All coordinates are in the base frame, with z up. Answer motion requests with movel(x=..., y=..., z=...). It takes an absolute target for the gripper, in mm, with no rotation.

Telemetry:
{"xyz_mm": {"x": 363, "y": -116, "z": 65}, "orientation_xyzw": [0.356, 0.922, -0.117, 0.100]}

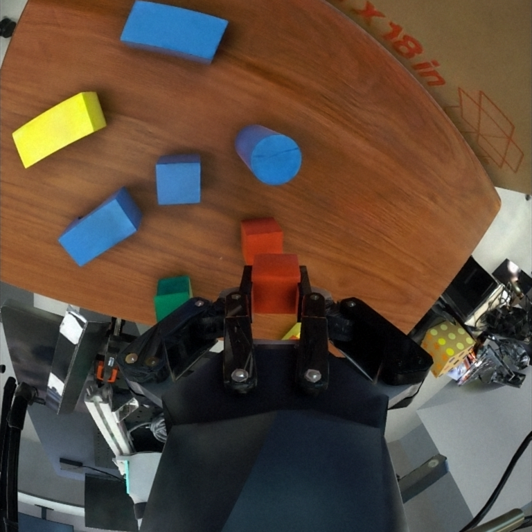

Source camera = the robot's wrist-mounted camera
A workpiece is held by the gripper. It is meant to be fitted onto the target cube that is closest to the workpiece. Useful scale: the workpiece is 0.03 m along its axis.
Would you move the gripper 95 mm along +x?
movel(x=458, y=-116, z=65)
